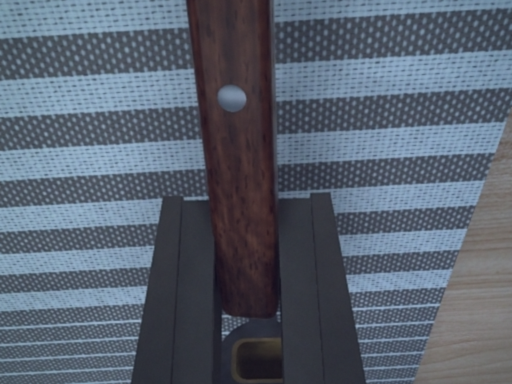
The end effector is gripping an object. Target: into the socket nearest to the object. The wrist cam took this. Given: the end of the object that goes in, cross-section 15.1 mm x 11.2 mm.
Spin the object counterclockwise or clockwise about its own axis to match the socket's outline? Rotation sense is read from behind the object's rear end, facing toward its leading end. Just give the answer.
counterclockwise
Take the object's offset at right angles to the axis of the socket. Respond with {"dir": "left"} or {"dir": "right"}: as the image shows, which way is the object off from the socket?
{"dir": "left"}
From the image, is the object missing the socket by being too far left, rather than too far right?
Yes
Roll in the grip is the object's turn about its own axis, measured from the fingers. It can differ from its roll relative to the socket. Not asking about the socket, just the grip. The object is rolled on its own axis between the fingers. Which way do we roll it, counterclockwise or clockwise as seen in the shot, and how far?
Counterclockwise, 8°
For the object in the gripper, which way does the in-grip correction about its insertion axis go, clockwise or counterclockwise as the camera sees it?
counterclockwise
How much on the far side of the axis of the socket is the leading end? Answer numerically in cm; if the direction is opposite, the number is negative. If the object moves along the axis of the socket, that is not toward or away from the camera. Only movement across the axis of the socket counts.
0.02
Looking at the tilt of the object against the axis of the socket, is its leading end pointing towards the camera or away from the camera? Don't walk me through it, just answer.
towards
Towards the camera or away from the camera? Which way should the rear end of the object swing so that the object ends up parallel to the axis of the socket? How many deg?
towards, 5°
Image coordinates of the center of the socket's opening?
[263, 359]
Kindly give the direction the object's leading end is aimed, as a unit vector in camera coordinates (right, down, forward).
[0.04, 0.81, 0.59]
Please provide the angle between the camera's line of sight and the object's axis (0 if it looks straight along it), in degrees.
40°
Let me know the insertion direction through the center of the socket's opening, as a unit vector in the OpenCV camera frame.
[0.04, 0.75, 0.66]
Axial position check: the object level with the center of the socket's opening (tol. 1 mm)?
no
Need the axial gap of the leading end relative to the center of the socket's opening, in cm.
2.61 cm
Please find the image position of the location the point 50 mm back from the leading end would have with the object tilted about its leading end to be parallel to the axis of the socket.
[238, 156]
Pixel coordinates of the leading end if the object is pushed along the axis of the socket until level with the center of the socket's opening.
[255, 359]
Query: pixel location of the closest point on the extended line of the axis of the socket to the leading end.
[259, 308]
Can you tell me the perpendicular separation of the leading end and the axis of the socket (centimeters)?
0.22 cm
